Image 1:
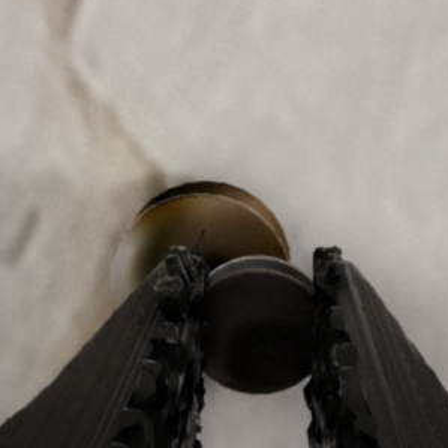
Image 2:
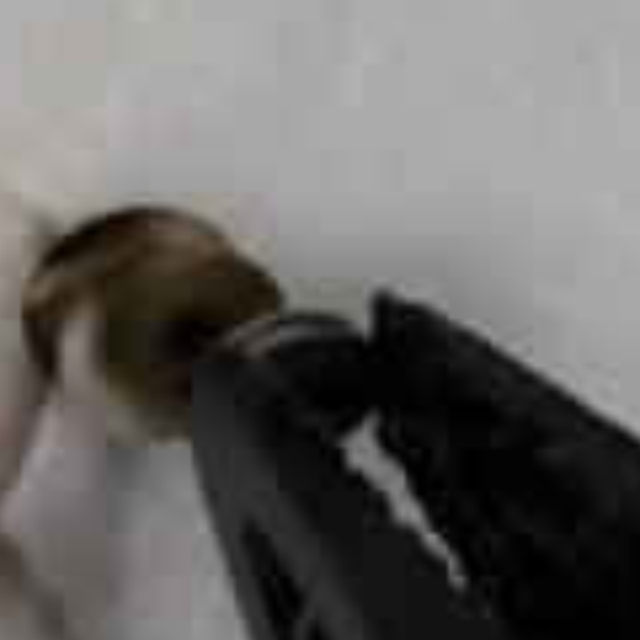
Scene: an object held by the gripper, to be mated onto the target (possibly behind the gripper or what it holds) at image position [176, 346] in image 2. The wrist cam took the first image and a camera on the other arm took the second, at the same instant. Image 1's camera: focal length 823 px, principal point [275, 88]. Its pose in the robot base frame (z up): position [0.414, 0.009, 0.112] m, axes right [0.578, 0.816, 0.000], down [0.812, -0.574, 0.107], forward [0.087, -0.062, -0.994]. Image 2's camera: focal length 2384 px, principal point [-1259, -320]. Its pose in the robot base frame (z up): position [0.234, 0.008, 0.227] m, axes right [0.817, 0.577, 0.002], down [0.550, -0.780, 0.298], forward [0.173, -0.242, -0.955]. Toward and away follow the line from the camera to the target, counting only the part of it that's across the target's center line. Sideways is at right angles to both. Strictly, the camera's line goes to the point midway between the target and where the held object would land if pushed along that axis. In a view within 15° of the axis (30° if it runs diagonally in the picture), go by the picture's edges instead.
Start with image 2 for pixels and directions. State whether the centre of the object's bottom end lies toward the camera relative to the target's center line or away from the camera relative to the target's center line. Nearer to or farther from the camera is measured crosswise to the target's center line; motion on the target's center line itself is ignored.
Away

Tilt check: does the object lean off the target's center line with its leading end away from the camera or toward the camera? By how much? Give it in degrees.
9 deg toward

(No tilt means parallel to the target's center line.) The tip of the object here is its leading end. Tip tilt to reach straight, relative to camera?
9° away from the camera.

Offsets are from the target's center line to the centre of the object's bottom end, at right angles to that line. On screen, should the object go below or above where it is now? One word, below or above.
below

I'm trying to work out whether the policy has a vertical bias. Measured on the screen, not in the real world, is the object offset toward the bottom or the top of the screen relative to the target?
Top

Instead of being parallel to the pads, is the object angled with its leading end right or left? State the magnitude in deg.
Can't tell exactly from this view: somewhere between 9 deg left and 20 deg right. I'd look again from closer, or from another side.

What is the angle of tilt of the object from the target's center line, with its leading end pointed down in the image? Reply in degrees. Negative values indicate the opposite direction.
-5
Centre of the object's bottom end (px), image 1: [258, 315]
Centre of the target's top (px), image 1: [200, 284]
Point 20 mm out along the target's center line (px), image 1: [183, 349]
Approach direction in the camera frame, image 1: [0.00, -0.11, 0.99]
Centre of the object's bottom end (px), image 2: [278, 369]
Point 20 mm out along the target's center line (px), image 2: [295, 463]
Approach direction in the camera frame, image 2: [0.00, -0.30, 0.95]
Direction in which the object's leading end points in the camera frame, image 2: [-0.05, -0.45, 0.89]
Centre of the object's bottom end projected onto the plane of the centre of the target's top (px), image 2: [252, 344]
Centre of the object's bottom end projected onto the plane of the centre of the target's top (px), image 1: [259, 302]

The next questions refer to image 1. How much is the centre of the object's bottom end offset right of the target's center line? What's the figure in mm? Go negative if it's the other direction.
7.8
